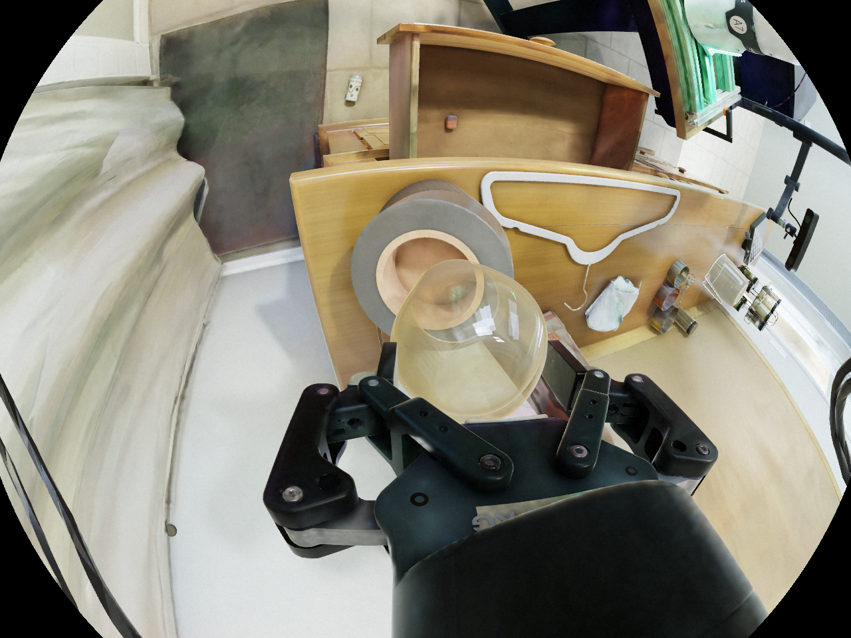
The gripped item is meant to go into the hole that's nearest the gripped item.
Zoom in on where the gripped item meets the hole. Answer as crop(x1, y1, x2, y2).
crop(320, 170, 650, 500)
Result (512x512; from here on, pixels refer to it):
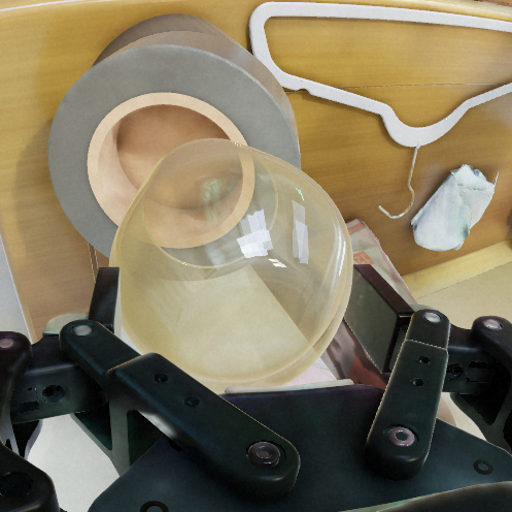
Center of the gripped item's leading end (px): (210, 206)
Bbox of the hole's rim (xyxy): [97, 104, 242, 239]
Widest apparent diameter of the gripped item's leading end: 138 px
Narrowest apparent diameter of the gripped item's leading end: 129 px
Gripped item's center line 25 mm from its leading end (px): (217, 225)
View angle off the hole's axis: 27.7°
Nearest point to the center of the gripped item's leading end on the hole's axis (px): (154, 204)
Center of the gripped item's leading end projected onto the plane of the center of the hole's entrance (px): (218, 176)

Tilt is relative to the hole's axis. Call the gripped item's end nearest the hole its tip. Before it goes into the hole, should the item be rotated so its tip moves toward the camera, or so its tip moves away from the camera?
It should be rotated so its tip moves toward the camera.

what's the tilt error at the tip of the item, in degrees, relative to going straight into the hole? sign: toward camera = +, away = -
-12.3°

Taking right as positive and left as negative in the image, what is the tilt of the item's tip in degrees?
-10.7°

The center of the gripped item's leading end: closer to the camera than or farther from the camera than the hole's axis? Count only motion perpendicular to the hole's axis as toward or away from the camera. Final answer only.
Closer

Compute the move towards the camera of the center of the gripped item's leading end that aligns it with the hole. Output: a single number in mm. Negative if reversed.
-11
